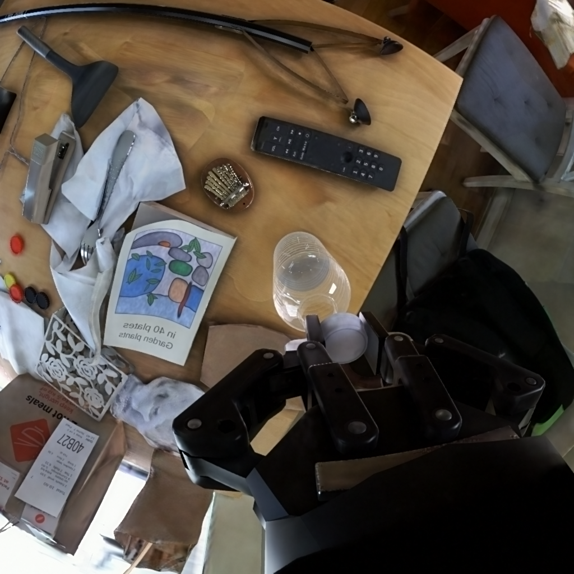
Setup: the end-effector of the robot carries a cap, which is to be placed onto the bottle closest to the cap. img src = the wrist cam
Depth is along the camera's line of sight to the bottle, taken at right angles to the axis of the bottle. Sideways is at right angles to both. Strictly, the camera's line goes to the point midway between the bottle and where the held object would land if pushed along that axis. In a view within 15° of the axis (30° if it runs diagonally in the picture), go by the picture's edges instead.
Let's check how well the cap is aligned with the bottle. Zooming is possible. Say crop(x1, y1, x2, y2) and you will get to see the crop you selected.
crop(270, 250, 400, 380)
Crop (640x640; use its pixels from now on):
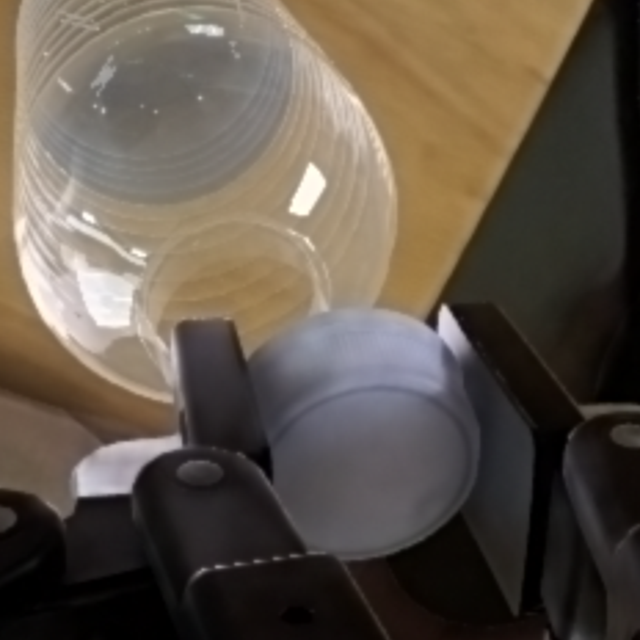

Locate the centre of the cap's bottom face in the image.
(345, 410)

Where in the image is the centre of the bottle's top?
(235, 309)

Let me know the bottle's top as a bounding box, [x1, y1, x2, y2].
[136, 215, 332, 398]

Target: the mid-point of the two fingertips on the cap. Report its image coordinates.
(332, 381)

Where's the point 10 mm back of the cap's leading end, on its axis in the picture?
(360, 463)

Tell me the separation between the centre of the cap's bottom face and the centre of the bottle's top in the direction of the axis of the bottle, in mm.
35.6 mm

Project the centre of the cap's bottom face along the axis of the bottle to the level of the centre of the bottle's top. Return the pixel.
(293, 291)

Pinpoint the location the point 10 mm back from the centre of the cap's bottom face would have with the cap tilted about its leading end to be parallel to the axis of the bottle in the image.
(363, 451)

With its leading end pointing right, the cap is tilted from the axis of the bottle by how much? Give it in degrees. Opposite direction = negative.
+4

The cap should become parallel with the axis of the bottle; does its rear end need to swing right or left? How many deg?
right, 4 deg

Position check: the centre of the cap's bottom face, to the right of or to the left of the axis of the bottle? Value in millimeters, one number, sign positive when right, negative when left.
+8.4

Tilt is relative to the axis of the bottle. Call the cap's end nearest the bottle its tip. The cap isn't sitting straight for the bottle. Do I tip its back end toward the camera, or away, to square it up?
Toward
